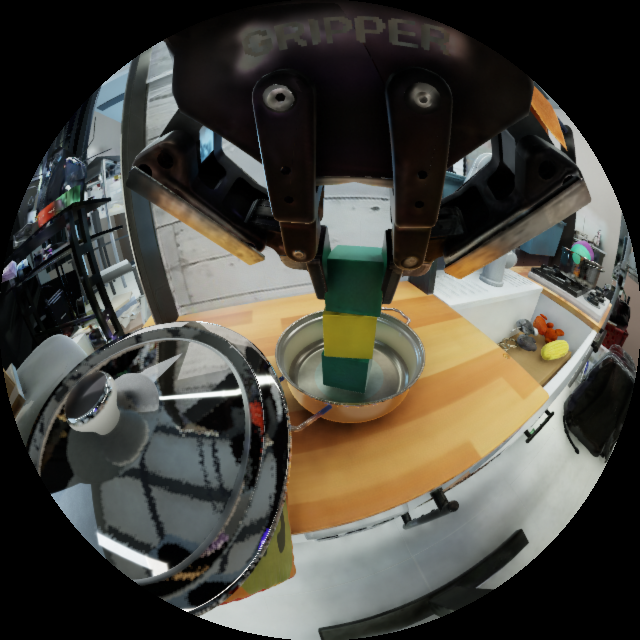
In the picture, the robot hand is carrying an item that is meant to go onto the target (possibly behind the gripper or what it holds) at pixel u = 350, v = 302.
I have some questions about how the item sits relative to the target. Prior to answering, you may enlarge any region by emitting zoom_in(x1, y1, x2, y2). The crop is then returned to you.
zoom_in(290, 210, 410, 330)
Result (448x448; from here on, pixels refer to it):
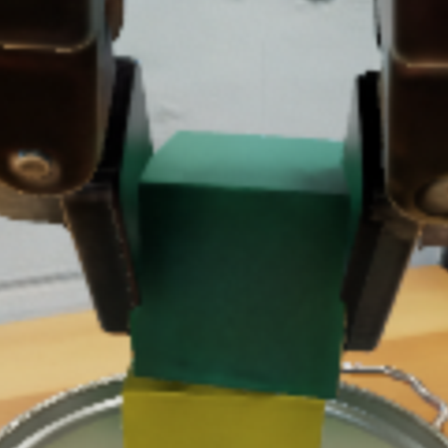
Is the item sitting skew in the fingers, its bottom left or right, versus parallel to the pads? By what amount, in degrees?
2 deg right
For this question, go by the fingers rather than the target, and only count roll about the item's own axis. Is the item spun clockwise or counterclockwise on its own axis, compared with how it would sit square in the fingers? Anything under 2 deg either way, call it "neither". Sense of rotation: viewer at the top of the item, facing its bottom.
clockwise
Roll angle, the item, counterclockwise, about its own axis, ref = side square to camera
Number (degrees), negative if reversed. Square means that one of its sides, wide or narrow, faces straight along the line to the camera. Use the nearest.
-8
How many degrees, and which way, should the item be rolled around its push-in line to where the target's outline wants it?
8° counterclockwise.
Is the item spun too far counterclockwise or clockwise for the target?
Clockwise
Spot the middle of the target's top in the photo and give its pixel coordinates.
(227,347)
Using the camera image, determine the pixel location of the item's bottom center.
(249,342)
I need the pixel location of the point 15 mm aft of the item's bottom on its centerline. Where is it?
(251,251)
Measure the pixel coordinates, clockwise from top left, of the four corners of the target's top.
(145,304), (316,311), (327,400), (118,390)
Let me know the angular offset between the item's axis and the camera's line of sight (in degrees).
62
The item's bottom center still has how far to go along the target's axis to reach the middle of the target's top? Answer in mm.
1.2 mm
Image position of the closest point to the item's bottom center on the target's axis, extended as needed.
(227,339)
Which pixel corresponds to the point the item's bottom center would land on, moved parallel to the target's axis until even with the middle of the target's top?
(248,349)
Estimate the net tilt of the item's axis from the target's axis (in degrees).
1
